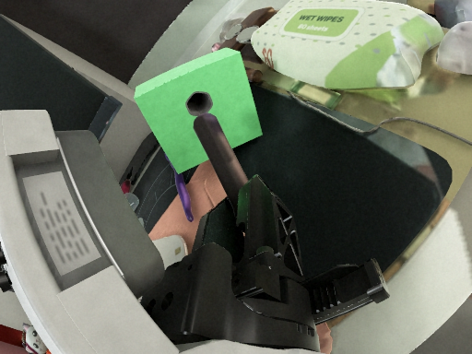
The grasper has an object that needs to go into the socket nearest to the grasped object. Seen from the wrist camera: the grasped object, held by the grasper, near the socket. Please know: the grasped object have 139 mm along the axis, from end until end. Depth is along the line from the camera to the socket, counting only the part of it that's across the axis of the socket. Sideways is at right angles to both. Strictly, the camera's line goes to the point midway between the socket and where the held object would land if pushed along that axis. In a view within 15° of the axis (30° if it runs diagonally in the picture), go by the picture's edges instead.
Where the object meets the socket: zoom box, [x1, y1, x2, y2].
[150, 20, 320, 190]
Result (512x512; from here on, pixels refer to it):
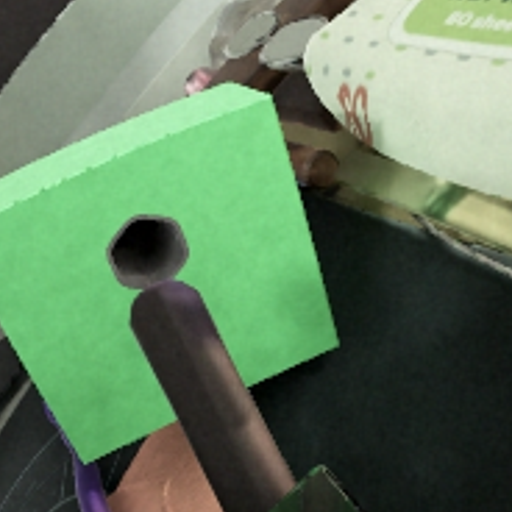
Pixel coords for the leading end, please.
[159, 299]
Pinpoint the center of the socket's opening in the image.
[148, 252]
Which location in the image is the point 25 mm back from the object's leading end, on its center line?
[197, 376]
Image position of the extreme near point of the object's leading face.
[146, 281]
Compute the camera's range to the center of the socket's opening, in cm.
19.6 cm
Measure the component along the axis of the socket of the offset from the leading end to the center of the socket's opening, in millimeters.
30
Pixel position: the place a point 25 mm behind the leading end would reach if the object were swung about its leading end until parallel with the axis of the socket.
[185, 344]
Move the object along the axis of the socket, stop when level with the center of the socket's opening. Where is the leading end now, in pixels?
[135, 258]
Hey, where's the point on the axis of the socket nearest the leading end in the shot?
[173, 292]
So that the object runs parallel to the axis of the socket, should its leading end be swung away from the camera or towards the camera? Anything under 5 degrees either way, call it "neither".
away
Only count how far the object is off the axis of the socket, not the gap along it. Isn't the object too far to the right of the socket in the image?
No
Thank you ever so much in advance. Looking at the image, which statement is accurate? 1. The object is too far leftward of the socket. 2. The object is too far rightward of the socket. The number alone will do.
1
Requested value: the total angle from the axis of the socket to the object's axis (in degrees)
24
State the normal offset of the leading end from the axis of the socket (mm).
4
